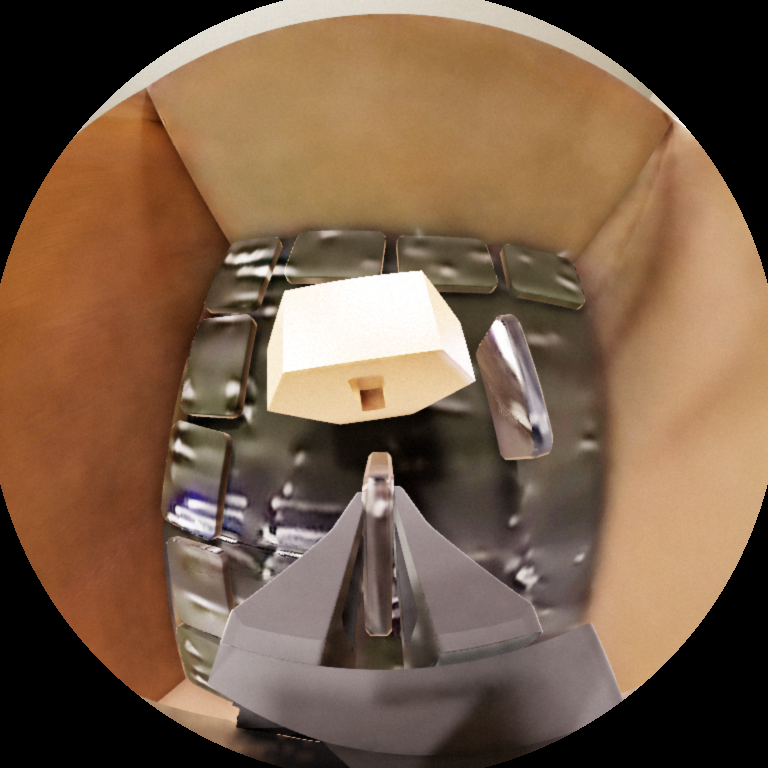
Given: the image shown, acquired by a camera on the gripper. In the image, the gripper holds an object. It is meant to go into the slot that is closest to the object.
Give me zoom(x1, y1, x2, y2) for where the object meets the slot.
zoom(250, 350, 630, 730)
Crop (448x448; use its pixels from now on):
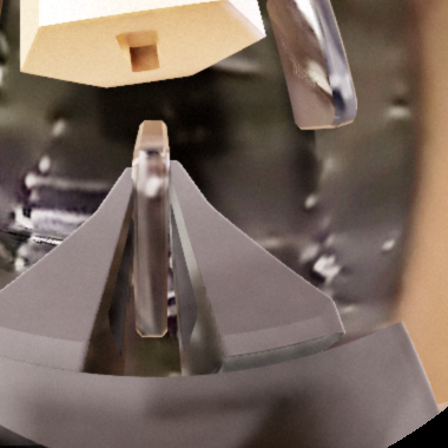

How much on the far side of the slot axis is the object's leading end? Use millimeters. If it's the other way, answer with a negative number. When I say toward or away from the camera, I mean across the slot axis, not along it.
0

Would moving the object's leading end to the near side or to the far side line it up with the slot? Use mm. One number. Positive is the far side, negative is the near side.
0

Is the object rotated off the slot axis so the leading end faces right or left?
Right

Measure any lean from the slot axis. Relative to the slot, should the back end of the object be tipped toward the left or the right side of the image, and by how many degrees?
Toward the right side, 8 degrees

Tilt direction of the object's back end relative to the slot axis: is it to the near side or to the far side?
Far side

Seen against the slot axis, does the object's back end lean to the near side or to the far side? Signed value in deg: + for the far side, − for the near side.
14

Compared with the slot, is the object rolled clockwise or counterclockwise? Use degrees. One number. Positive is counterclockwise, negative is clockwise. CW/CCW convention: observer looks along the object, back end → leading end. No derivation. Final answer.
0

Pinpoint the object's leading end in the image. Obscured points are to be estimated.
(152, 130)

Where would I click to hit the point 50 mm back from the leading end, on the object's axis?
(152, 239)

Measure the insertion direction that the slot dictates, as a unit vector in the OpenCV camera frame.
[-0.14, -0.95, 0.29]

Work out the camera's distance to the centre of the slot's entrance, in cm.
13.1 cm

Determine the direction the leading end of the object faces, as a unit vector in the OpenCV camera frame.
[0.00, -1.00, 0.05]

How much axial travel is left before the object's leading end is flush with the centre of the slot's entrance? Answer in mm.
31 mm

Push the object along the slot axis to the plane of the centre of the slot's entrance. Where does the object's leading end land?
(141, 55)

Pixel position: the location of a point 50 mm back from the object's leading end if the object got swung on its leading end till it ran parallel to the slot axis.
(170, 250)

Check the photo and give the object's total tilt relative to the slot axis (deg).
16°
